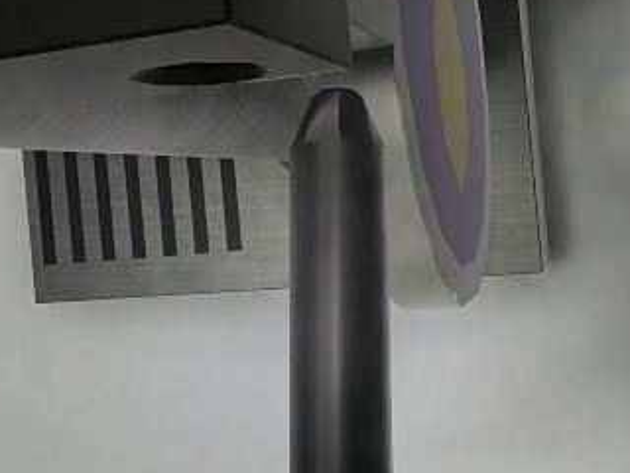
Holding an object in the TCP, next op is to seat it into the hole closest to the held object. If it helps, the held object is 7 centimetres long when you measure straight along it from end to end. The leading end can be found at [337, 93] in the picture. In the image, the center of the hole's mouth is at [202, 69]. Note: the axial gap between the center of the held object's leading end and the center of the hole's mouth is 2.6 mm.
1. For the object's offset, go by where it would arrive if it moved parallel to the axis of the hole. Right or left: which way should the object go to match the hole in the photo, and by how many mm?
Left, 9.0 mm

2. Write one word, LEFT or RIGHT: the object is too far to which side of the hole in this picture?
RIGHT

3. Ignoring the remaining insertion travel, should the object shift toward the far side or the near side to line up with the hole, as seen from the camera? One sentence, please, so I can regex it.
It should shift toward the far side.

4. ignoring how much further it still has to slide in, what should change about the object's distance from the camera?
make it farther

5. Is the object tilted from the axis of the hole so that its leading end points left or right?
Right

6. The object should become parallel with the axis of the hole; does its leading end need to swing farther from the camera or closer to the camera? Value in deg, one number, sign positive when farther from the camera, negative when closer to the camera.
-9

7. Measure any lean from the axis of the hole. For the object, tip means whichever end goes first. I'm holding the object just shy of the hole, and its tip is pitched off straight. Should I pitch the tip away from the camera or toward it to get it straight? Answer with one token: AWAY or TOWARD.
TOWARD
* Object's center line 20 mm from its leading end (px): [340, 394]
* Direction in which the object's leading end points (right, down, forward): [-0.03, -0.98, 0.17]
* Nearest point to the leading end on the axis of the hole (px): [205, 107]
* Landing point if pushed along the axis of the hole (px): [334, 55]
